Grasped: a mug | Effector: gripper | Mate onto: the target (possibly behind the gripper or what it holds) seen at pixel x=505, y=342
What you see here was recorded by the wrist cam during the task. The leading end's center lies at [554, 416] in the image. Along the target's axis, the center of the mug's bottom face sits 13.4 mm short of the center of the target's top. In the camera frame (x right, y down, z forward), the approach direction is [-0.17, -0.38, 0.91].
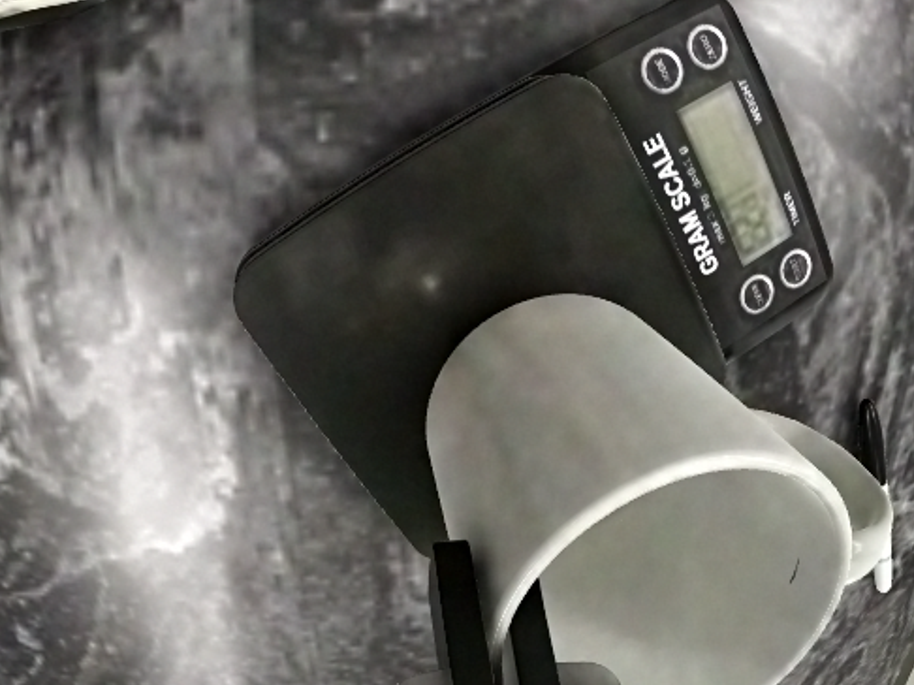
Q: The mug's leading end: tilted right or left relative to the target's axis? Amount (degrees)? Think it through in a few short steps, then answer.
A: Leading end at [554, 416]
50 mm back along its center line: [609, 506]
If it were straight, that would be at [611, 501]
The difference has a component of 1.3 px left
At about 3.77 px/mm, that's 1.3 / 3.77 = 0.3 mm
Its rear end leans asin(0.3 / 50) = 0° that way
Answer: 0°
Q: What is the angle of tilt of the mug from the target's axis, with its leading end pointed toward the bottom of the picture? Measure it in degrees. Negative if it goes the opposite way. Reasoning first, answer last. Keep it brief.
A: Leading end at [554, 416]
50 mm back along its center line: [609, 506]
If it were straight, that would be at [611, 501]
The difference has a component of 4.7 px toward the bottom of the picture
At about 3.43 px/mm, that's 4.7 / 3.43 = 1.4 mm
Its rear end leans asin(1.4 / 50) = 2° that way, so its leading end points toward the top of the picture
Answer: -2
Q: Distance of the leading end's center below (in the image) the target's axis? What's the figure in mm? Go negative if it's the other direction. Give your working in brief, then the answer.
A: Leading end at [554, 416], target at [505, 342]
Gap along the axis ≈ 13.4 mm
Pushed straight on, it lands at [542, 399]
Its miss has a component of 59.3 px toward the bottom of the picture
Scale that way ≈ 2.94 px/mm
Offset = 59.3 / 2.94 = 20.2 mm
Answer: 20.2
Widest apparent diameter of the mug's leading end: 255 px
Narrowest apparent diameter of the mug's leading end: 218 px
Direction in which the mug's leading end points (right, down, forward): [-0.17, -0.41, 0.90]
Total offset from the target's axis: 23.9 mm
